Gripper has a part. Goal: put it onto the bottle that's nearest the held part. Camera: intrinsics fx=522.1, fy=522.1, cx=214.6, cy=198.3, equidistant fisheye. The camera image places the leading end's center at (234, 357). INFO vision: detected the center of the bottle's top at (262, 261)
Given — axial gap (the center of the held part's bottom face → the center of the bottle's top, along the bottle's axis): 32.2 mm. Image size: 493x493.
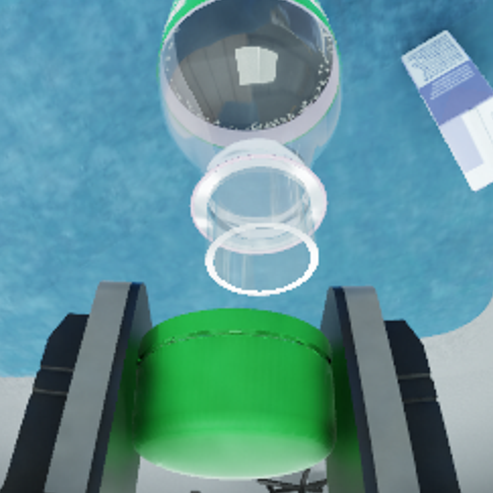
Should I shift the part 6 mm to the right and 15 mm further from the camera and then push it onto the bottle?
Not yet. Tilt the part's back end 3 degrees nearer to the camera, pivoting on its leading end. Then make that move, and guide it straight on.
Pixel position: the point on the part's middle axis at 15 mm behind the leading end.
(233, 446)
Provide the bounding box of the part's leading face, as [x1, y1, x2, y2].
[138, 307, 330, 393]
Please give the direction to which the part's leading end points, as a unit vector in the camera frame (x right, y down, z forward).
[0.03, -0.72, 0.69]
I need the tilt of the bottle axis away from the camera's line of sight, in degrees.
50 degrees
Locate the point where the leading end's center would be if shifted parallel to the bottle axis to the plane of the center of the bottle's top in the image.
(233, 215)
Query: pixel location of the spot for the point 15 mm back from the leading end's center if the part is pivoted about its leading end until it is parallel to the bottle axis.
(235, 444)
